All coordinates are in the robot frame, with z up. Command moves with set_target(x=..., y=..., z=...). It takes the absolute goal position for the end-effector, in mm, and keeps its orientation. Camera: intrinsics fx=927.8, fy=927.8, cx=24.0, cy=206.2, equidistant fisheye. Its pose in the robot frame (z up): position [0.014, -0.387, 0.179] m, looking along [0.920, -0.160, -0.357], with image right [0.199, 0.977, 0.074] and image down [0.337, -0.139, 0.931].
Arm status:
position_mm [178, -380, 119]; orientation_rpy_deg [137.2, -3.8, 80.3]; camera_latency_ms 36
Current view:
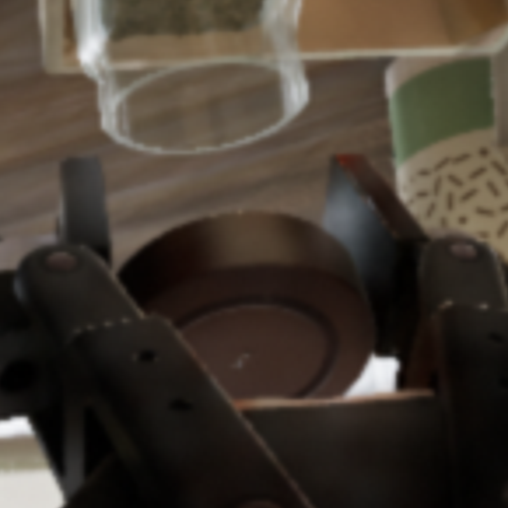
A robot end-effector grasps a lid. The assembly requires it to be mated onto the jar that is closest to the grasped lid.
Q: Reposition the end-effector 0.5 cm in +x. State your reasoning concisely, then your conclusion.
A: Now at [178, -380, 119]
Move by [5, 0, 0]
x: 178 + 5 = 183
y: -380 + 0 = -380
z: 119 + 0 = 119
Answer: set_target(x=183, y=-380, z=119)
